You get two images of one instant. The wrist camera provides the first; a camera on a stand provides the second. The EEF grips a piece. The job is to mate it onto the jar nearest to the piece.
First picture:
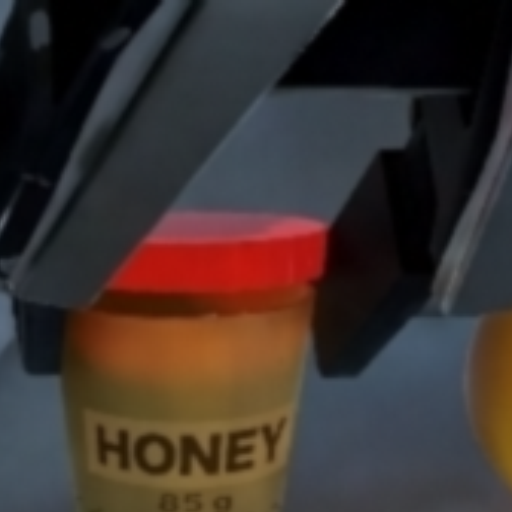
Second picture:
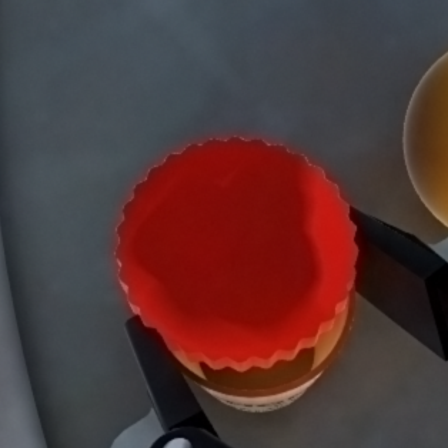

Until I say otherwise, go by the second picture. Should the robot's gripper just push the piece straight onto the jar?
No. Move the piece 1.8 mm right and 7.4 mm toward the camera. Then guide it straight on.

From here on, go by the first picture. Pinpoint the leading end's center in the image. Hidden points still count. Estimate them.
(180, 268)

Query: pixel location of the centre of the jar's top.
(179, 288)

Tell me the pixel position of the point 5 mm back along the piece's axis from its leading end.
(181, 240)

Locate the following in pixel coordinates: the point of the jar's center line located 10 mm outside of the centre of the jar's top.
(181, 230)

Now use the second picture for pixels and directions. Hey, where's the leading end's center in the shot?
(237, 255)

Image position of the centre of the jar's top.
(249, 291)

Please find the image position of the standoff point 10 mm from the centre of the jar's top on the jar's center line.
(248, 275)

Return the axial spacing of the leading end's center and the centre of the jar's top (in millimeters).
2.1 mm

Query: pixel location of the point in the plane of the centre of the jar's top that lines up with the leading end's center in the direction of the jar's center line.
(237, 259)

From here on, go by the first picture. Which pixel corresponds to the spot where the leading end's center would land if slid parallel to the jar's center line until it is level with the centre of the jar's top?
(180, 280)
